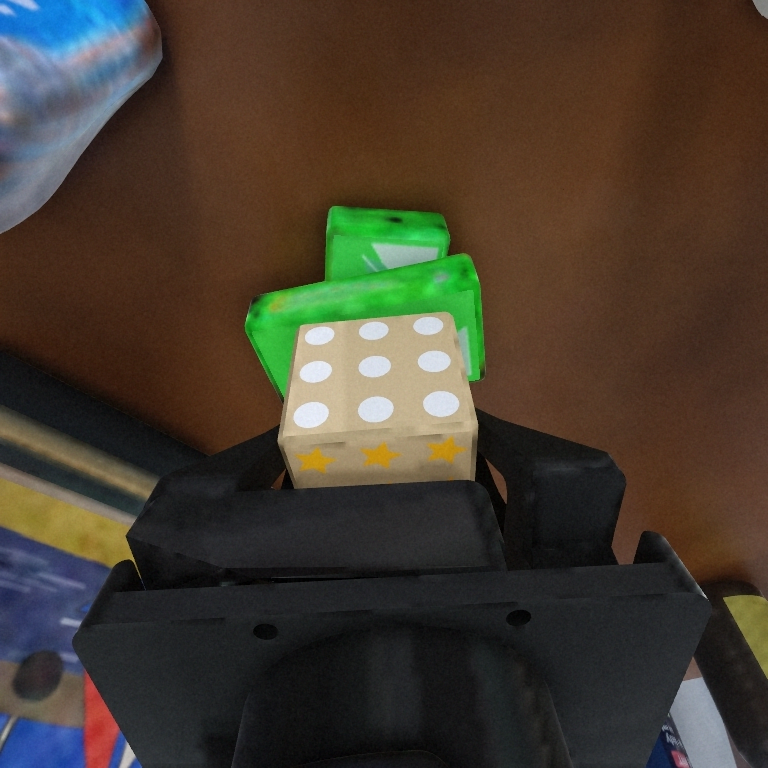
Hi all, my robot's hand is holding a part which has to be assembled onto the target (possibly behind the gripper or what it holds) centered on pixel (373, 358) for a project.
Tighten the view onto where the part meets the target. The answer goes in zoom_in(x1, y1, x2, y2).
zoom_in(190, 150, 600, 560)
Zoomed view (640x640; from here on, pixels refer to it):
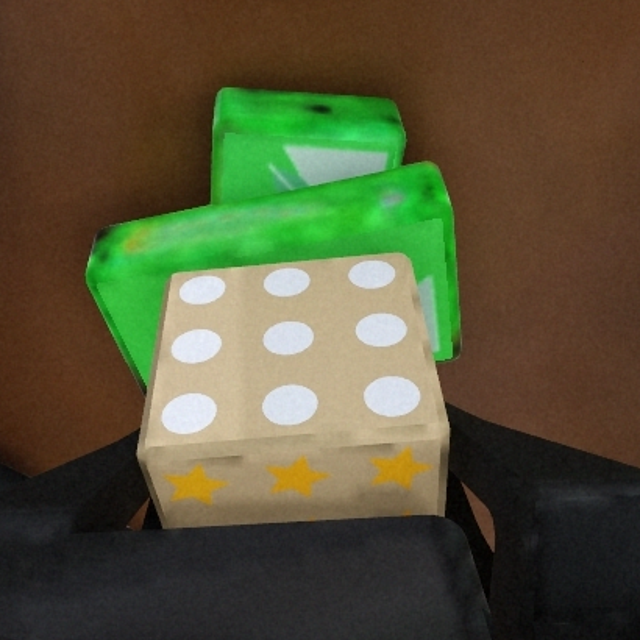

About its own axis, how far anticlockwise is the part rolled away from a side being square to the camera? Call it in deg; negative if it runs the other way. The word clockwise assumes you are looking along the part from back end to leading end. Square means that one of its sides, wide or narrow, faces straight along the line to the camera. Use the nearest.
4

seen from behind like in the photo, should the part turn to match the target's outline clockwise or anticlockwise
anticlockwise

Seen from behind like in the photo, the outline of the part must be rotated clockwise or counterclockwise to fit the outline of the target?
counterclockwise

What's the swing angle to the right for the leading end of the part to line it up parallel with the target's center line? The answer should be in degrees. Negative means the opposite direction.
-1

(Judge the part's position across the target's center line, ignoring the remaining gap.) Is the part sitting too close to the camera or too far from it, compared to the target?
Too far
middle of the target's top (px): [285, 325]
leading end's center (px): [297, 348]
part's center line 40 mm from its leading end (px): [302, 479]
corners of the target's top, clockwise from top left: [86, 281], [450, 210], [461, 364], [153, 417]
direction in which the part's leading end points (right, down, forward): [-0.03, -0.68, 0.73]
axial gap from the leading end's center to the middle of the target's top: 5 mm
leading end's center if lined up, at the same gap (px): [286, 338]
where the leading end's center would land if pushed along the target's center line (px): [296, 335]
